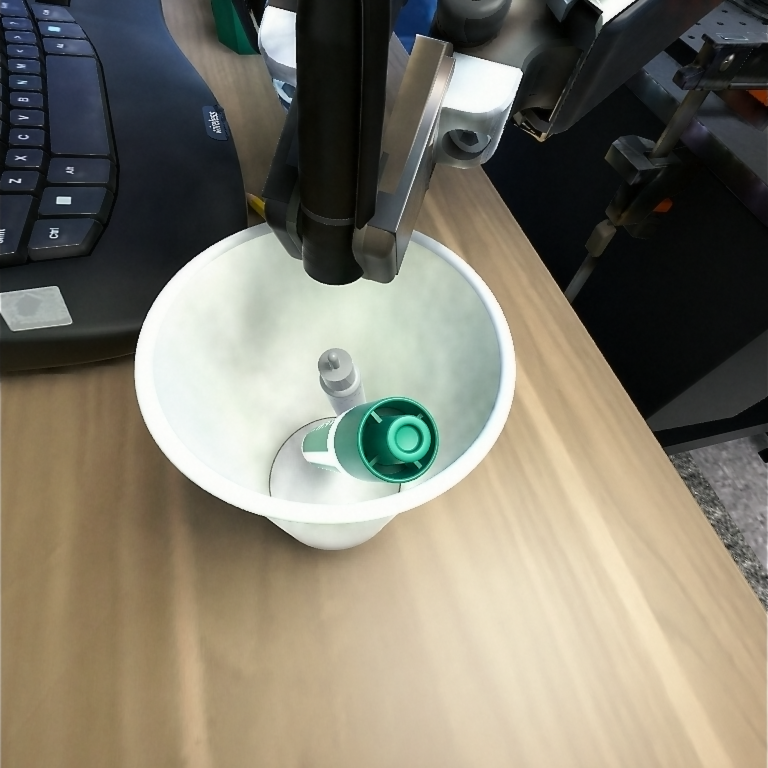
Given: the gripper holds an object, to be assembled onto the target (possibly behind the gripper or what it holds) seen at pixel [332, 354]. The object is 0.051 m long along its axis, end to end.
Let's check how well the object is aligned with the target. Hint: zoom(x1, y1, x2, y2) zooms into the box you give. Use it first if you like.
zoom(140, 70, 490, 420)
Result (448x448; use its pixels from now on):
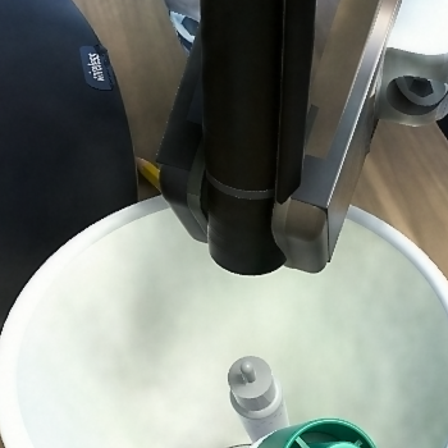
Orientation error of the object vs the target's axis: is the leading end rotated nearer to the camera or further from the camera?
nearer
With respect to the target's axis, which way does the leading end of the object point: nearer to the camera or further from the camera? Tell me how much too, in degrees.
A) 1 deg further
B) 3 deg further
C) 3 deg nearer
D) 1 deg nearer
C
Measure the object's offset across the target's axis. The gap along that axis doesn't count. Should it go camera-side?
Yes.
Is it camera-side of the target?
No.
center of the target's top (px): (246, 364)
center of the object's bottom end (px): (249, 247)
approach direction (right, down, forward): [-0.10, 0.52, 0.85]
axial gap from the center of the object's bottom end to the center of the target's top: 26.4 mm
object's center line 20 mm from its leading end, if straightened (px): (249, 124)
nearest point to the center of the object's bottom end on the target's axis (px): (246, 262)
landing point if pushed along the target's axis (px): (249, 351)
